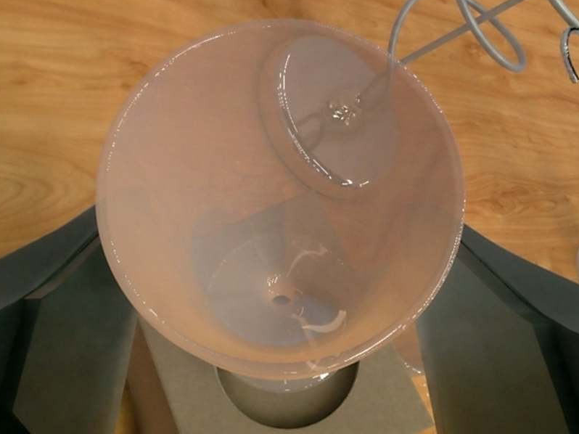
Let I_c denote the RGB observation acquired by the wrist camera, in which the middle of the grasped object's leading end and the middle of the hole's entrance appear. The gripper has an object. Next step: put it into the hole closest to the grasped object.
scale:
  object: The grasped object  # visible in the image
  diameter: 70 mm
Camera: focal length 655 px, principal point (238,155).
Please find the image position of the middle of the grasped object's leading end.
(281,309)

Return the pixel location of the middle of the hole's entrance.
(285,349)

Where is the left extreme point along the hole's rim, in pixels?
(212,350)

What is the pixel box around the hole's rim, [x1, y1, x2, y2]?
[212, 276, 359, 428]

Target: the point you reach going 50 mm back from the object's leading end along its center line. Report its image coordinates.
(280,297)

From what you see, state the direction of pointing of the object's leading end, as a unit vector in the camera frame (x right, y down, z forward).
[0.07, 0.31, 0.95]

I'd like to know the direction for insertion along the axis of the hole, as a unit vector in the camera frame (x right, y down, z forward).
[0.08, 0.40, 0.92]

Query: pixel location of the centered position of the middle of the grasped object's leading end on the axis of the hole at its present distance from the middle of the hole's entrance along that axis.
(284,340)

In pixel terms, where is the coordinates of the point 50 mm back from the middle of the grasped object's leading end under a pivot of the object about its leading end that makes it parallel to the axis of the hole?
(279,285)

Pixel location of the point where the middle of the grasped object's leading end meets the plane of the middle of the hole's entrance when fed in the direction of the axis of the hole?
(282,320)

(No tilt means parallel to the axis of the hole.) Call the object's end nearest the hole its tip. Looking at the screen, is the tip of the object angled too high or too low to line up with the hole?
Too high

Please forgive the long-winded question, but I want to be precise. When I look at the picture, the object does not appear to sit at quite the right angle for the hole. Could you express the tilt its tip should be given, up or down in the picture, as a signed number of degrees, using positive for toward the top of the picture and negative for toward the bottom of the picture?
-5°

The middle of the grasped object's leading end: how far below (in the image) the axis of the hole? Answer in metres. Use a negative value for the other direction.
-0.014

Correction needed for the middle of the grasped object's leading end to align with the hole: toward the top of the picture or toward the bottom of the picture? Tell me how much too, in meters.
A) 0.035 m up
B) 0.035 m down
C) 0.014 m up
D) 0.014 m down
D

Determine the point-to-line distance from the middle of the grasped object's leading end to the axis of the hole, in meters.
0.014 m
